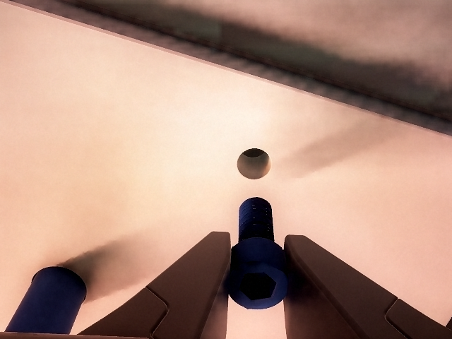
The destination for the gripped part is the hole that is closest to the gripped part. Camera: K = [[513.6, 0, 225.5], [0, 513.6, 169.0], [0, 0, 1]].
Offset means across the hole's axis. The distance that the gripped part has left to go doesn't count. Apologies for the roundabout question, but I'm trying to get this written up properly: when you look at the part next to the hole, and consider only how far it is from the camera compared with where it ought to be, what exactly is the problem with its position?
It's too far from the camera
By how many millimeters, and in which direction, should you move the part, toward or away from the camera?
5.4 mm toward the camera
